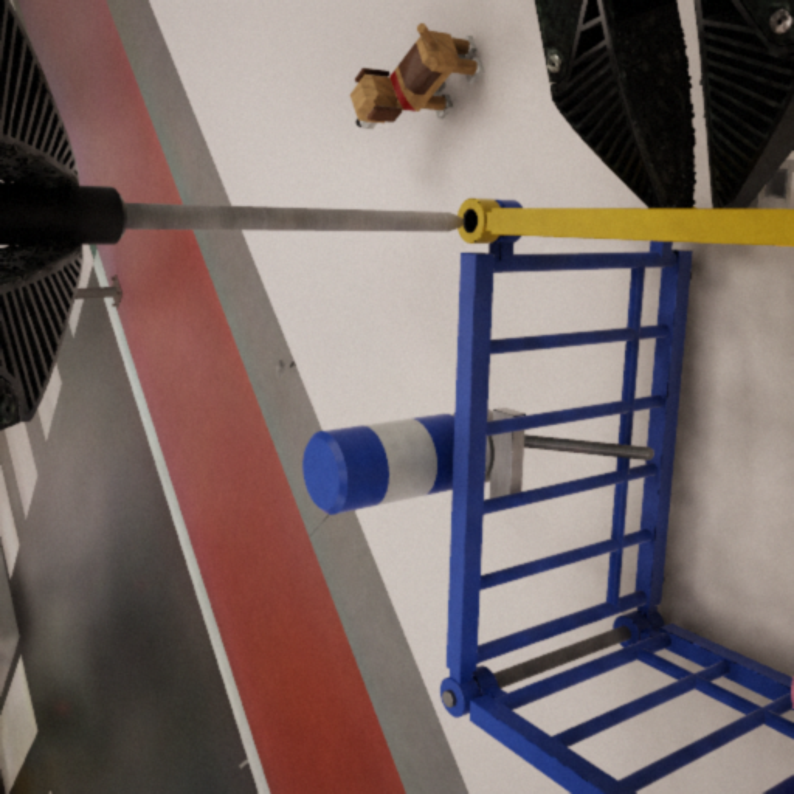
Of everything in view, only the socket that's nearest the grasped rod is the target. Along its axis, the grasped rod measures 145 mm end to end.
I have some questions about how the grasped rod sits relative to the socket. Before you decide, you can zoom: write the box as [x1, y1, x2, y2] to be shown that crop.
[360, 110, 530, 280]
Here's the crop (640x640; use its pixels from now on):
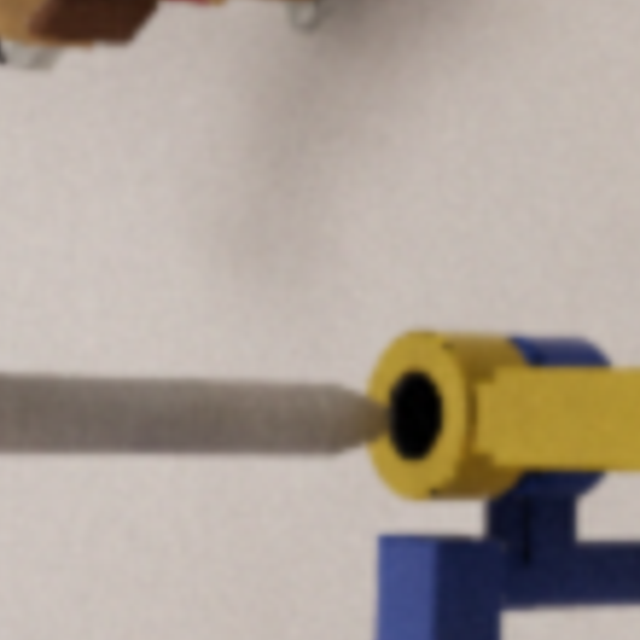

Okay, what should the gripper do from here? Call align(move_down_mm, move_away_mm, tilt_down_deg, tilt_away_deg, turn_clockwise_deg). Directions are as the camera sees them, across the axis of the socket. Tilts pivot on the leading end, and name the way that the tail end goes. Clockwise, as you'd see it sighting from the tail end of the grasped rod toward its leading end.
align(-0.4, 2.3, 0, 6, 0)
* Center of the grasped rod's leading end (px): (373, 420)
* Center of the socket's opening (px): (413, 415)
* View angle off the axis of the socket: 50°
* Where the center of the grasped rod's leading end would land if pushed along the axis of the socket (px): (431, 421)
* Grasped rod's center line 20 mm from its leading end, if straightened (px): (176, 418)
